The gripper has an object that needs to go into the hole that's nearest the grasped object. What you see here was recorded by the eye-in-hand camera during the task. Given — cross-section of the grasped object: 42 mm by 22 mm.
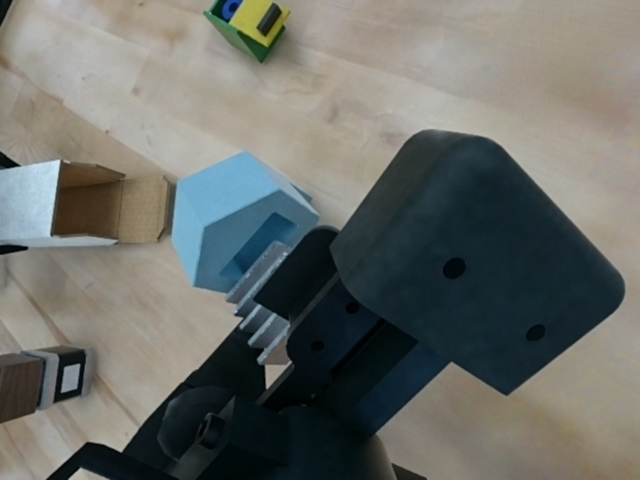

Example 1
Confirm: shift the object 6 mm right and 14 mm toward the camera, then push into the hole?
Not yet. Tilt the object's back end 3 deg away from the camera, pivoting on its leading end. Then make that move, and guide it straight in.
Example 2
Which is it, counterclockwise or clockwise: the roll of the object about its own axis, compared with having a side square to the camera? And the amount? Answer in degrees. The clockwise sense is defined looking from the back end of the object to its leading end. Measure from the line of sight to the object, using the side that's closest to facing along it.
counterclockwise, 24 deg
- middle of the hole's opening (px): (260, 250)
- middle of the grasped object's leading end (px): (262, 274)
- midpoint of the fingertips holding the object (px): (274, 289)
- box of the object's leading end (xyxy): [222, 239, 299, 305]
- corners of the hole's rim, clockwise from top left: (274, 211), (300, 226), (249, 283), (217, 275)
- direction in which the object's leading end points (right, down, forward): [-0.54, -0.59, 0.59]
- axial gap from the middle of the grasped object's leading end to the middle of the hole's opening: 3 mm
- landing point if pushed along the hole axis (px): (259, 270)
